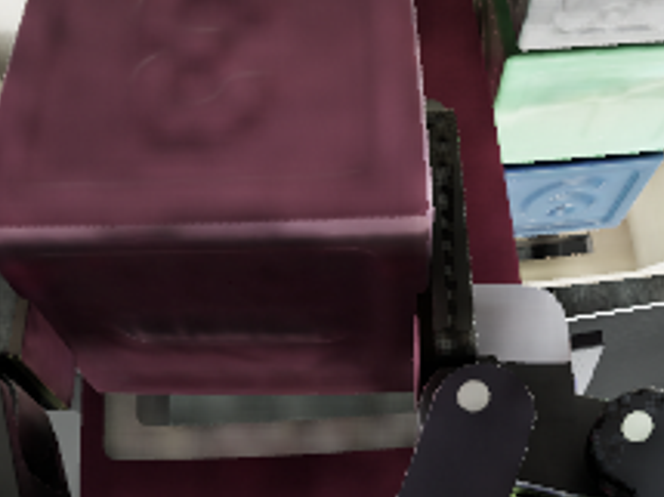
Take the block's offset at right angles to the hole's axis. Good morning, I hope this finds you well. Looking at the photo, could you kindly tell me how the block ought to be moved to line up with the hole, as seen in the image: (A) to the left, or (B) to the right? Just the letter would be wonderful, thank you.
B

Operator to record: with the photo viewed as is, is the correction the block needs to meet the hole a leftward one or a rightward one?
Rightward

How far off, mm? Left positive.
3.3 mm

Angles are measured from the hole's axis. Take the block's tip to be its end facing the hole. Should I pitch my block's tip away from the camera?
Yes.

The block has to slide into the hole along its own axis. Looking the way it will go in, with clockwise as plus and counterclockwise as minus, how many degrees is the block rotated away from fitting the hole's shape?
+3°

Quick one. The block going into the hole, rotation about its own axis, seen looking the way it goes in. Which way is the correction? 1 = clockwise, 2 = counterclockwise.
2
